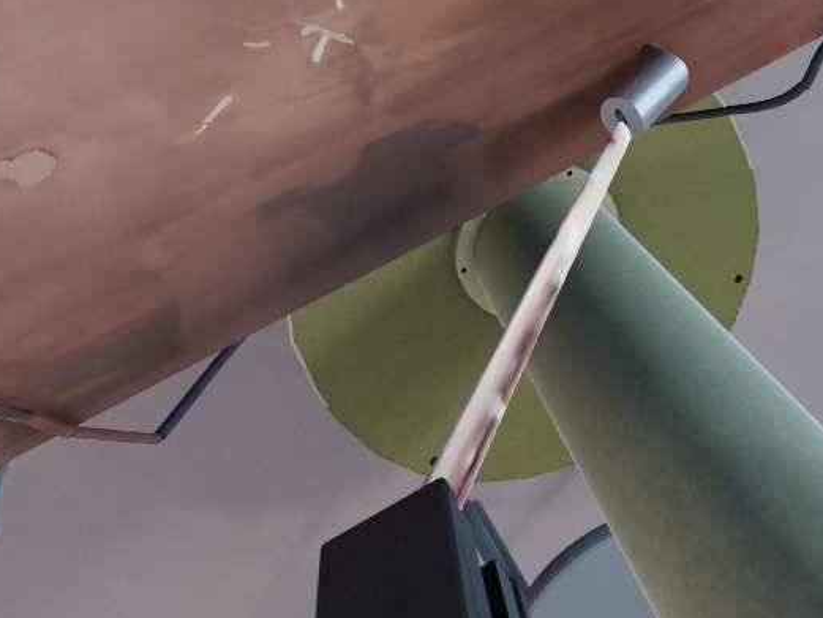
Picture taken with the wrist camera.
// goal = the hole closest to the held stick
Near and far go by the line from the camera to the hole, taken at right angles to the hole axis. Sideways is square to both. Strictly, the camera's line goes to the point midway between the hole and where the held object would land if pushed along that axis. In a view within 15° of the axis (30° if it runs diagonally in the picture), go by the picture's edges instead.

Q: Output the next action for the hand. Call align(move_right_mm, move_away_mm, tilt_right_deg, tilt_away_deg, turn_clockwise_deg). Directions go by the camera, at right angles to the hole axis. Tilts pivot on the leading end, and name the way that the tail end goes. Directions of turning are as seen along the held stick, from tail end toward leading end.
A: align(-4.1, 7.7, -9, 16, 0)
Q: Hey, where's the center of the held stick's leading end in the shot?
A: [624, 129]
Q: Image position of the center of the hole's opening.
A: [621, 119]
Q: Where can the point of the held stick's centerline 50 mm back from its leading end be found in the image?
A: [594, 192]
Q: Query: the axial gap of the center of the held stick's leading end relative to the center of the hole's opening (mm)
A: 11.1 mm
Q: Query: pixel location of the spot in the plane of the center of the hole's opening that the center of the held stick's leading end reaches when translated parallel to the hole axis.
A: [637, 116]
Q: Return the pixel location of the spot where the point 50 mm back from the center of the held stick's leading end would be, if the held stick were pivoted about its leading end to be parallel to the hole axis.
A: [556, 199]
